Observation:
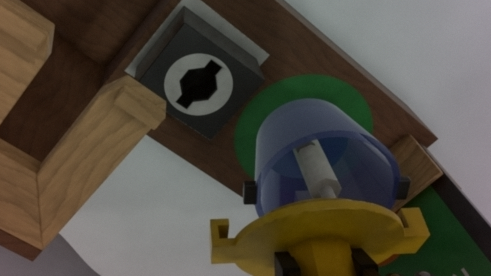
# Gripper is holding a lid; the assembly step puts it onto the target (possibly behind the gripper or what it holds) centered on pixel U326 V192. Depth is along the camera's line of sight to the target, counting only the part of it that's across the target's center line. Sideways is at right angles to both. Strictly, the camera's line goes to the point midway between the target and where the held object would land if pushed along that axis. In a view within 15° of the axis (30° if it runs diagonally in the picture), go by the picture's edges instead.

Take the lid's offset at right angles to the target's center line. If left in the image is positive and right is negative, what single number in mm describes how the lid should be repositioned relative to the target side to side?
-11.4 mm

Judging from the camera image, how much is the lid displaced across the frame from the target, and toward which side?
11.4 mm toward the left

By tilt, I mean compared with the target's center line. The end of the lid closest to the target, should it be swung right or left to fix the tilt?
It should be swung left.

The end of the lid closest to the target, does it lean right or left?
It leans right.

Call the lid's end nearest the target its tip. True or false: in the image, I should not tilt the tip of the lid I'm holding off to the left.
False

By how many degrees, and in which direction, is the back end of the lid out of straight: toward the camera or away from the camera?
19°, away from the camera
